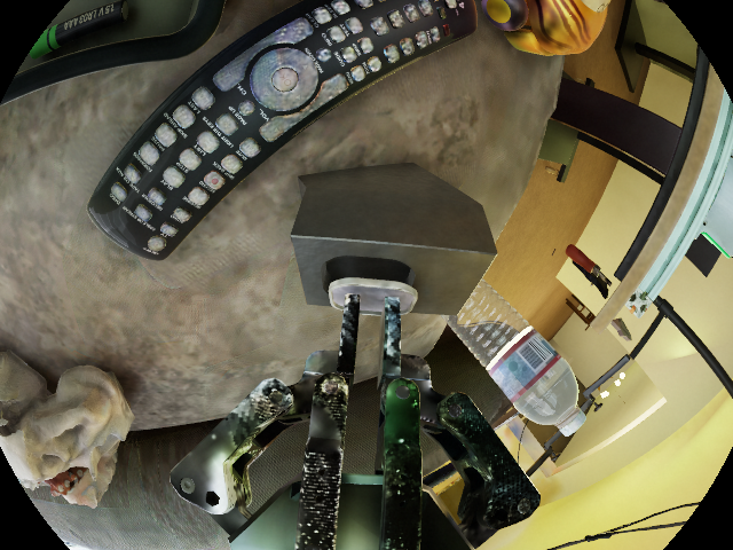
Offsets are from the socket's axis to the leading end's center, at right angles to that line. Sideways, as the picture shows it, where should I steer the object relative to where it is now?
Further left

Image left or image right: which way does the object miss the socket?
Image right

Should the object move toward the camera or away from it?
toward

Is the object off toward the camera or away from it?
away

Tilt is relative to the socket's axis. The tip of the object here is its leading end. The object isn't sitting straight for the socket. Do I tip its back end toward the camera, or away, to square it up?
Toward

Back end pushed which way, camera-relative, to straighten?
Toward the camera.

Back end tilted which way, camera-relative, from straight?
Away from the camera.
